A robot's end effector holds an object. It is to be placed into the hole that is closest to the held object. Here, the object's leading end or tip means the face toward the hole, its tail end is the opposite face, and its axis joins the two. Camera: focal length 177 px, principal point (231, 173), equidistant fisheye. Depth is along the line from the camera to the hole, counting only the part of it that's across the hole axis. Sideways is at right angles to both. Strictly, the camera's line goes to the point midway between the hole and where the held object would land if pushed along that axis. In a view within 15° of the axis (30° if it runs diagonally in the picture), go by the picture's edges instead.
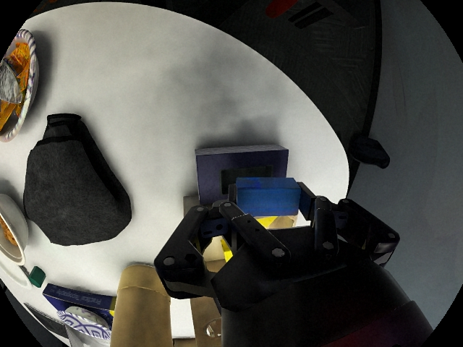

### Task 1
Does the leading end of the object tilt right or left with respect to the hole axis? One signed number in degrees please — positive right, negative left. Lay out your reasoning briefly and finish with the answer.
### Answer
Leading end at (265, 190)
20 mm back along its center line: (267, 199)
If it were straight, that would be at (273, 199)
The difference has a component of 4.5 px left
At about 1.06 px/mm, that's 4.5 / 1.06 = 4.2 mm
Its tail end leans asin(4.2 / 20) = 12° that way, so its leading end points right
=> 12

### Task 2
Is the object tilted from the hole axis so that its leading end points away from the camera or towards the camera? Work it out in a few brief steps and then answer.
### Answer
Leading end at (265, 190)
20 mm back along its center line: (267, 199)
If it were straight, that would be at (273, 199)
The difference has a component of 3.4 px towards the camera
At about 0.8 px/mm, that's 3.4 / 0.8 = 4.2 mm
Its tail end leans asin(4.2 / 20) = 12° that way, so its leading end points away from the camera
=> away

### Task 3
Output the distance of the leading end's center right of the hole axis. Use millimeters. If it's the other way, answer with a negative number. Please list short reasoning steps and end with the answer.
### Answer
Leading end at (265, 190), hole at (247, 180)
Gap along the axis ≈ 26.5 mm
Pushed straight in, it lands at (255, 180)
Its miss has a component of 6.4 px right
Scale that way ≈ 0.87 px/mm
Offset = 6.4 / 0.87 = 7.4 mm
=> 7.4

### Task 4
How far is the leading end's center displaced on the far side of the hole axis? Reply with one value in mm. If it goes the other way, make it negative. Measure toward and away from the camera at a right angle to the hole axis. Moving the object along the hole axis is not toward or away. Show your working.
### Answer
Leading end at (265, 190), hole at (247, 180)
Gap along the axis ≈ 26.5 mm
Pushed straight in, it lands at (255, 180)
Its miss has a component of 5.8 px away from the camera
Scale that way ≈ 0.74 px/mm
Offset = 5.8 / 0.74 = 7.8 mm
=> 7.8

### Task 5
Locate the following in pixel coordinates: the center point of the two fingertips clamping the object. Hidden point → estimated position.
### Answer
(265, 189)

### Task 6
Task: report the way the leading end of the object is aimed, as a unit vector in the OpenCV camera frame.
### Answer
[0.06, -0.34, 0.94]

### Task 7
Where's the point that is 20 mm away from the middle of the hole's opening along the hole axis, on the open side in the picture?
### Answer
(253, 187)

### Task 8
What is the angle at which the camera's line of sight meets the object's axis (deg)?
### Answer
26°
